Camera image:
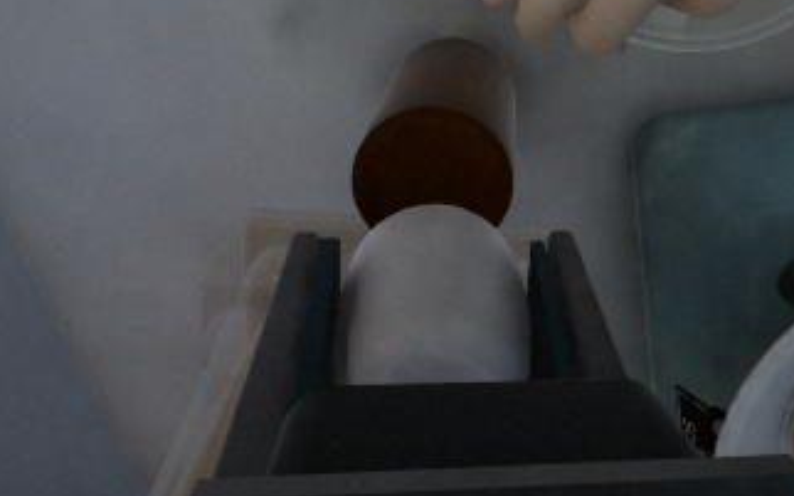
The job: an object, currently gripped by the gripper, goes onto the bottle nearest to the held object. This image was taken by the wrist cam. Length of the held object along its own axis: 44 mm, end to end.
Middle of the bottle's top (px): (432, 189)
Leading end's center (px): (433, 286)
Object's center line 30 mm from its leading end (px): (433, 365)
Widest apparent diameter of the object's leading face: 173 px
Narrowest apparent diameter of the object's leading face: 163 px
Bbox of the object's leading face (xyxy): [346, 203, 519, 367]
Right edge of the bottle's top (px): (509, 201)
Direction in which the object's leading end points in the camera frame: [-0.12, -0.13, 0.98]
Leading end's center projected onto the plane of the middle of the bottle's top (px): (442, 228)
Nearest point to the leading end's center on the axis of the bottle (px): (422, 243)

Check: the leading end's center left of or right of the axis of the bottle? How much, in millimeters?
Right, 3.2 mm

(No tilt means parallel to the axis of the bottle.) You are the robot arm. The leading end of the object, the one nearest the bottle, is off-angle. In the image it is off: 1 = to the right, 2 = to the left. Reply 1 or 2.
2

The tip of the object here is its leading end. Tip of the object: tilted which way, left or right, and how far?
2.9° to the left

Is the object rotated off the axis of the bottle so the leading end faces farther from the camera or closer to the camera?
Farther

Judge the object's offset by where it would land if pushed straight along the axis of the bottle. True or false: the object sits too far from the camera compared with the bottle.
True

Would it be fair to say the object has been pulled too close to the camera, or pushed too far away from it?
pushed

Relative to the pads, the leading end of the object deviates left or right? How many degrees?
Right, 1.6°
